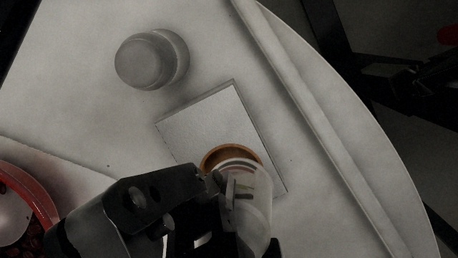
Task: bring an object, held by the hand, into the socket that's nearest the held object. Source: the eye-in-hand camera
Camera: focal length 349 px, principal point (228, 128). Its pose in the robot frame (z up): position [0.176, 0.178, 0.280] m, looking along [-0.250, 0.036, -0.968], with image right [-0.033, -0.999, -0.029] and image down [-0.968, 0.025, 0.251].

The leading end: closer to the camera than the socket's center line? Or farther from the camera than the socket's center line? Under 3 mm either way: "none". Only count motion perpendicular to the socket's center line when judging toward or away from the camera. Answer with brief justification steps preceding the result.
Leading end at (239, 188), socket at (231, 175)
Gap along the axis ≈ 35.0 mm
Pushed straight in, it lands at (239, 168)
Its miss has a component of 6.5 px closer to the camera
Scale that way ≈ 1.26 px/mm
Offset = 6.5 / 1.26 = 5.2 mm
Answer: Closer
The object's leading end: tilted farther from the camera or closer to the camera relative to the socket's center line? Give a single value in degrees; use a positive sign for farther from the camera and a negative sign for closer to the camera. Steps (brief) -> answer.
If it were straight, the object would be seen about 24° from end-on
It's seen about 27° from end-on
Its back end leans 27 - 24 = 3° farther from the camera, so its leading end points closer to the camera
Answer: -3
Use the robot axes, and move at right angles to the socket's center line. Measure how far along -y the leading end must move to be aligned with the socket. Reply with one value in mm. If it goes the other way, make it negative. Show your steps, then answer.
Move right ≈ -6.1 mm, along [-0.05, -1.00, 0.00]
Move farther from the camera ≈ 5.2 mm, along [-1.00, 0.05, 0.00]
y: -6.1 × -1.0 + 5.2 × 0.05 = 6.4 mm
Answer: -6.4
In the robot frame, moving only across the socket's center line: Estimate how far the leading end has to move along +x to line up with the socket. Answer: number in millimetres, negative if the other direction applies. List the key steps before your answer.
Move right ≈ -6.1 mm, along [-0.05, -1.00, 0.00]
Move farther from the camera ≈ 5.2 mm, along [-1.00, 0.05, 0.00]
x: -6.1 × -0.05 + 5.2 × -1.0 = -4.9 mm
Answer: -4.9
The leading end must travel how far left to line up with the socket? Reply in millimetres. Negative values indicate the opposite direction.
+6.1
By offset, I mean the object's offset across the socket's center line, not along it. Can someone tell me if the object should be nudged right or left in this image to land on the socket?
It should be nudged left.
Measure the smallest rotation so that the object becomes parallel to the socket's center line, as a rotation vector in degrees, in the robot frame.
[5, 2, 0]
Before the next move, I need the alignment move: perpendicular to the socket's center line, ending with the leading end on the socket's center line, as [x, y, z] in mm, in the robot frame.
[-4.8, 6.4, 0.0]
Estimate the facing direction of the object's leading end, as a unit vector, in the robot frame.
[0.04, -0.08, -1.00]
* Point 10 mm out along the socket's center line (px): (231, 180)
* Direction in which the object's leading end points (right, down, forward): [0.11, -0.29, 0.95]
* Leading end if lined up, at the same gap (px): (230, 195)
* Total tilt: 5°
